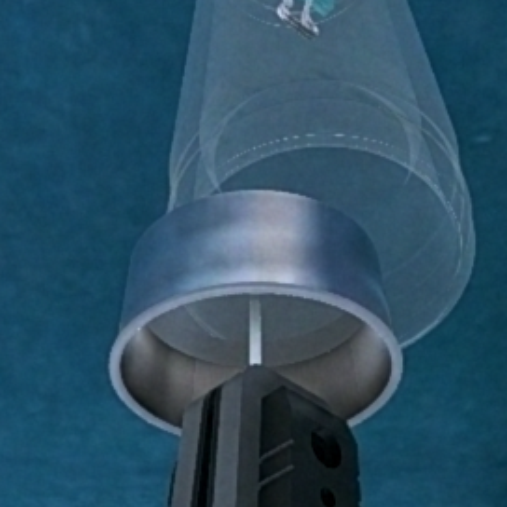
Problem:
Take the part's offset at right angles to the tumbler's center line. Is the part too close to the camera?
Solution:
Yes.
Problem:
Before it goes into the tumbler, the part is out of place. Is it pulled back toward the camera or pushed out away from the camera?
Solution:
Pulled back
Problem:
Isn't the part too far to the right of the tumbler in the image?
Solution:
No
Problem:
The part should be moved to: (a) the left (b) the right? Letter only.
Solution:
b
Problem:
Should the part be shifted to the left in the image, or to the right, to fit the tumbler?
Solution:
It should be shifted to the right.
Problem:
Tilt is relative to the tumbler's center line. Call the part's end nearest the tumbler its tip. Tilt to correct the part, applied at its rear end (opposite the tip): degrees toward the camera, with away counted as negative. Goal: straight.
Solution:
11°
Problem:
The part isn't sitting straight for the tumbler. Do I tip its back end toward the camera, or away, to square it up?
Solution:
Toward
